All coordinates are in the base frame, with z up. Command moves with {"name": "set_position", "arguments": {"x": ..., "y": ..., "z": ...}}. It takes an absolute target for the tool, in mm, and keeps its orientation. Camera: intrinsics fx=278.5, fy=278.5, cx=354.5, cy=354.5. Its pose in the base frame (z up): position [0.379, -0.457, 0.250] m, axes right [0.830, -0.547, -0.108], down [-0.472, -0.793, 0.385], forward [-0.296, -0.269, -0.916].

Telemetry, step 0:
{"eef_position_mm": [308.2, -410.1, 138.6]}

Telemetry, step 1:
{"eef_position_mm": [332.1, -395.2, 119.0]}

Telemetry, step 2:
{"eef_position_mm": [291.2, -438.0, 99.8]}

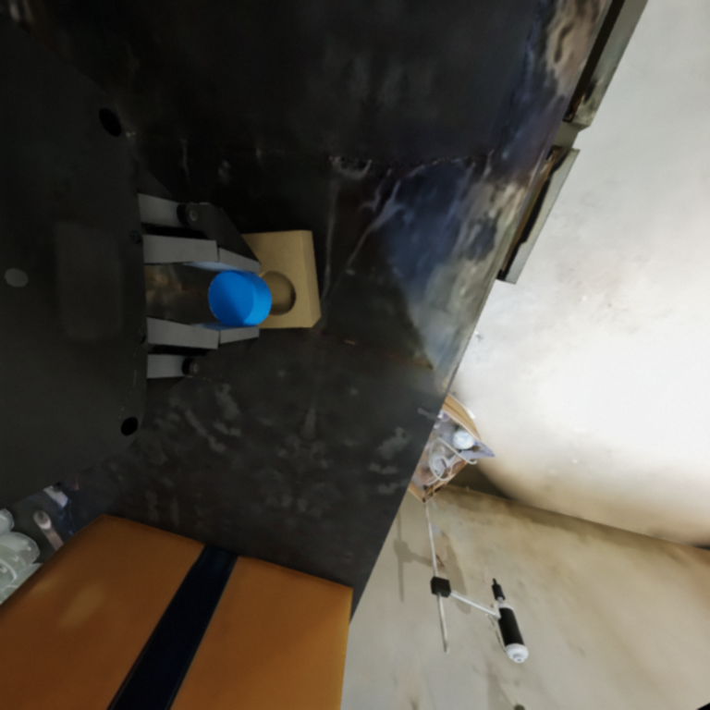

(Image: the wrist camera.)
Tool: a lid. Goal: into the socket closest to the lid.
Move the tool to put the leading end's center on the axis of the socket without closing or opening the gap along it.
{"name": "set_position", "arguments": {"x": 289.2, "y": -441.1, "z": 99.8}}

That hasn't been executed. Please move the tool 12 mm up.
{"name": "set_position", "arguments": {"x": 291.2, "y": -438.0, "z": 111.8}}

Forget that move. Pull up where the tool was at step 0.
[308.2, -410.1, 138.6]
